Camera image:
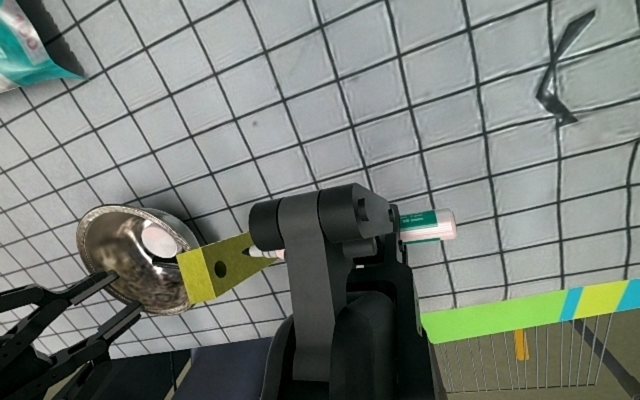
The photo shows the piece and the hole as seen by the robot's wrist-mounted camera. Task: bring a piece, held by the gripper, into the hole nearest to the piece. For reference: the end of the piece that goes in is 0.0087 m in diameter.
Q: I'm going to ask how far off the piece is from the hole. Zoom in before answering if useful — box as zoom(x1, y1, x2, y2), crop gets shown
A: zoom(170, 200, 270, 300)
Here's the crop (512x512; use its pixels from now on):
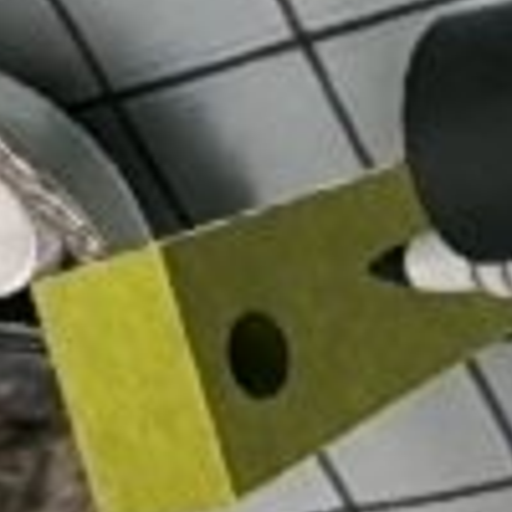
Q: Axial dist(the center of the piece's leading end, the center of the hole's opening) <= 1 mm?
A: No
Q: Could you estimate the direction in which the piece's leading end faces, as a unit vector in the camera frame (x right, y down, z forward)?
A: [-0.93, 0.18, 0.33]
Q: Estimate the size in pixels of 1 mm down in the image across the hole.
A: 7.2
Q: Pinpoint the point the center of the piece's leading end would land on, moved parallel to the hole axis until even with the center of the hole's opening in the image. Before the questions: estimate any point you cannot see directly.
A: (223,311)
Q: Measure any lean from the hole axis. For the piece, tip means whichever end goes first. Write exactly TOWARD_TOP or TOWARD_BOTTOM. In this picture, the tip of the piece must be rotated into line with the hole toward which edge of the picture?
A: TOWARD_BOTTOM
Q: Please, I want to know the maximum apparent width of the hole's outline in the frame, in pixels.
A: 90 px
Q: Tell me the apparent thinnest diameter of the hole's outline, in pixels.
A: 61 px
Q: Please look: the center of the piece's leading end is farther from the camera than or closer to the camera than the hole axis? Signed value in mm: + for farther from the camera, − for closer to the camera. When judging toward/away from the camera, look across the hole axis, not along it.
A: -5.1
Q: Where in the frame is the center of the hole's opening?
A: (259,354)
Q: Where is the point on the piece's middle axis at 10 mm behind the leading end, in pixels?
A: (434,260)
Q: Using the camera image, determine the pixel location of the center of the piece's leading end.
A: (370,269)
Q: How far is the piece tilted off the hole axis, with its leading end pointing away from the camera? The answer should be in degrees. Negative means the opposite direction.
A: 1
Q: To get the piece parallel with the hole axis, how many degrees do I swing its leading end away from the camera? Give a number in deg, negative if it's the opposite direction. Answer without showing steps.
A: -1
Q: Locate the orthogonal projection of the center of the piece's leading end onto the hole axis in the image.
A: (404,314)
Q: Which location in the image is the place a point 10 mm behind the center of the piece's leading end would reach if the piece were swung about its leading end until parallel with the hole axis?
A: (433,251)
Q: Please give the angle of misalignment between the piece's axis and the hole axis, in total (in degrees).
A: 7 degrees
